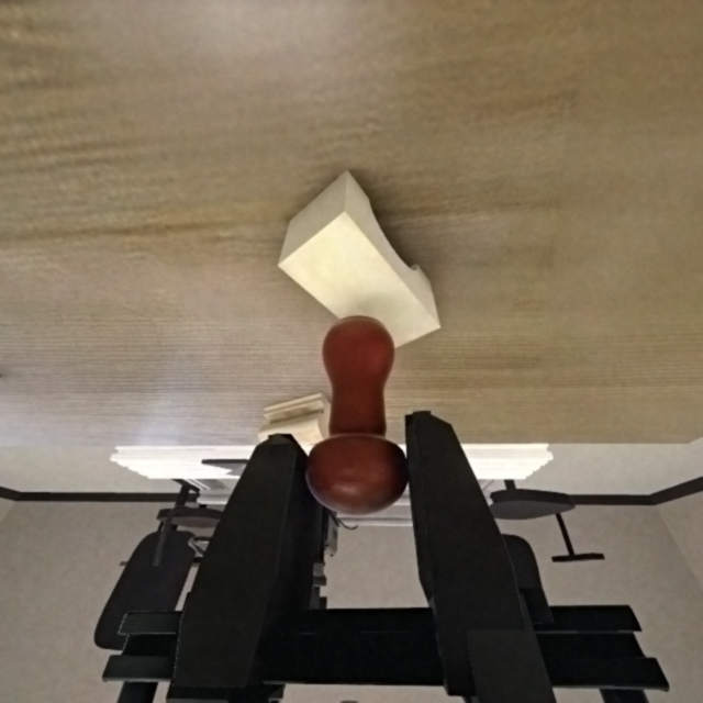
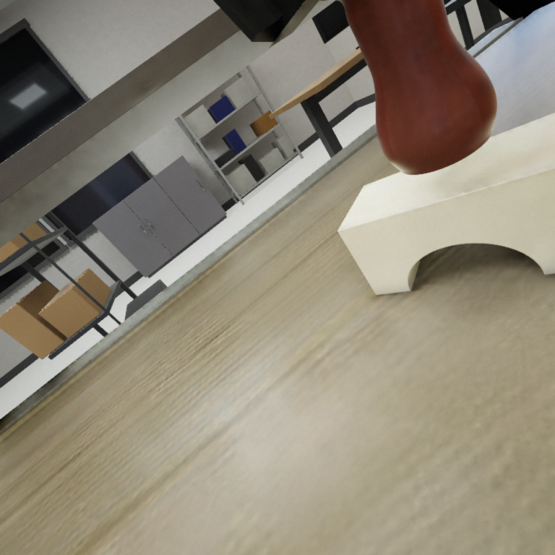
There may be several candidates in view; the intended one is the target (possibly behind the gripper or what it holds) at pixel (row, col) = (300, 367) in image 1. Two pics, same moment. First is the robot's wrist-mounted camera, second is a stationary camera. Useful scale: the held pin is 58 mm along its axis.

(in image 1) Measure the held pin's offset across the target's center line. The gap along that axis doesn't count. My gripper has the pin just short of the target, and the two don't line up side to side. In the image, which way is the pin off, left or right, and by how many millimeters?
Left, 3.2 mm
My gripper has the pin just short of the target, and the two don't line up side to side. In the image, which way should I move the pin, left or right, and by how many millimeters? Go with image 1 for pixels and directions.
Right, 3.2 mm
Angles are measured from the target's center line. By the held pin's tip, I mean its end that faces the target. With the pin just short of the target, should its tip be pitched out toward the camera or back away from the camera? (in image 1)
Back away from the camera
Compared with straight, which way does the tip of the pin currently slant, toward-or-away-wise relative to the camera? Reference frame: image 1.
Toward the camera
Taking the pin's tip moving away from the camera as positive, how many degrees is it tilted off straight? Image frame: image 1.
-3°
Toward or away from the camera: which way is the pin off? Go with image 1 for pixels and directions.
Away from the camera
